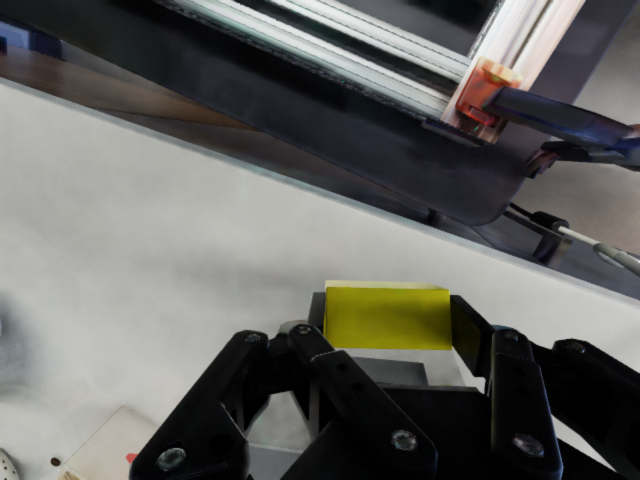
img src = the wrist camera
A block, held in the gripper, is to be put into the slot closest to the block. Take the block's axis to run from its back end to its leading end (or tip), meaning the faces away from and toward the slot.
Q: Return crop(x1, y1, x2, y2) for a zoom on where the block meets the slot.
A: crop(280, 200, 560, 480)
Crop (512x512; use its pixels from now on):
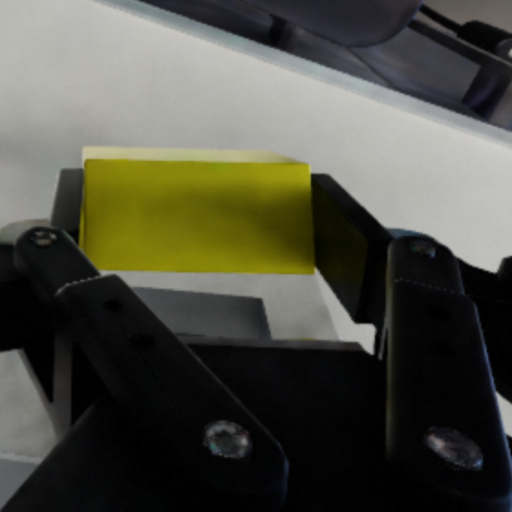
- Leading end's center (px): [188, 256]
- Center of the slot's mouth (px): [169, 319]
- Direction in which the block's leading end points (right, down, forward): [-0.02, 1.00, -0.02]
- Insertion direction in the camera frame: [0.03, 0.96, 0.28]
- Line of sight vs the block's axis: 73°
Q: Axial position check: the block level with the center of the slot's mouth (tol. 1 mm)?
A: No
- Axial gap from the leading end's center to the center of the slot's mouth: 32 mm
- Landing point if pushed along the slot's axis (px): [185, 347]
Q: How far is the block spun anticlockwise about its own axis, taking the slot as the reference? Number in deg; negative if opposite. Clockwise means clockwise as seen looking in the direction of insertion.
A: 9
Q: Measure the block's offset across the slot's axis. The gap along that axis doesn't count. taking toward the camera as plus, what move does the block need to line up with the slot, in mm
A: -11 mm
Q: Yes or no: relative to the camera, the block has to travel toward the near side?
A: No
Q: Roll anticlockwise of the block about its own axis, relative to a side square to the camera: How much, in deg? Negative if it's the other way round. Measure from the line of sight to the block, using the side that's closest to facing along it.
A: 11
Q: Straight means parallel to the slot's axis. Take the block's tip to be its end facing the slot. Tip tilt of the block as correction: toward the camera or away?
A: As correction, the tip should be tilted 17° away from the camera.
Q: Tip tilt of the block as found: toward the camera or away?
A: As found, the tip is tilted 17° toward the camera.
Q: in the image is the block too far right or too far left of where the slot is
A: too far right
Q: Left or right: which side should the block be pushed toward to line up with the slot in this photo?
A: left
